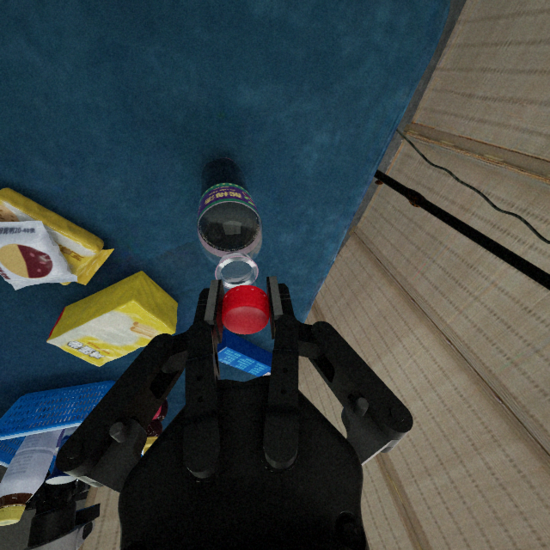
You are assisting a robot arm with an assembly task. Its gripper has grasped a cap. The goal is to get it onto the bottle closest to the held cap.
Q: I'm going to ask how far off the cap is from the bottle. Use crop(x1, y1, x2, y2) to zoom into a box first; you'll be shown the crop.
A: crop(180, 250, 280, 350)
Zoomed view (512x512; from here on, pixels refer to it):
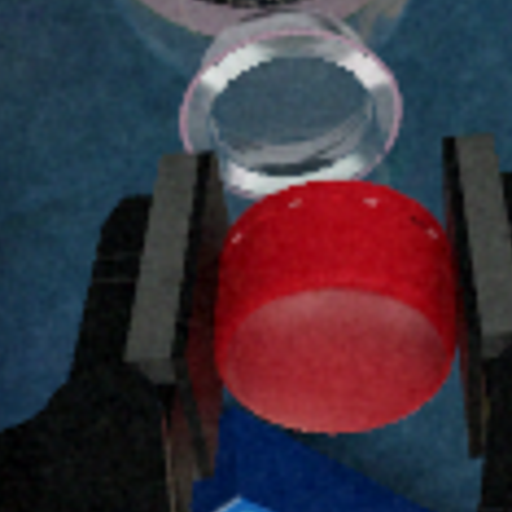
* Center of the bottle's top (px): (303, 195)
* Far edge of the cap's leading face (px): (349, 341)
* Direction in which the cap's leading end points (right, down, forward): [-0.08, -0.63, 0.77]
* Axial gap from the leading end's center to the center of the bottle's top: 14.0 mm
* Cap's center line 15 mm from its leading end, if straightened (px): (352, 351)
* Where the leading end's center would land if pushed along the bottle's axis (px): (325, 193)
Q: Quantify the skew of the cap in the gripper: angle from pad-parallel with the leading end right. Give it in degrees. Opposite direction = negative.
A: 1
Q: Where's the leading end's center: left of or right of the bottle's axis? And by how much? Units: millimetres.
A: Right, 3.0 mm
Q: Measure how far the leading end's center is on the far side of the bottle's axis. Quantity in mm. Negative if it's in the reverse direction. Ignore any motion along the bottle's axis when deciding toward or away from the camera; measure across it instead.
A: 0.3
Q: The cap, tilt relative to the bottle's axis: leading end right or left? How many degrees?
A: Right, 8°
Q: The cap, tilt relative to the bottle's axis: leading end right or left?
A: Right
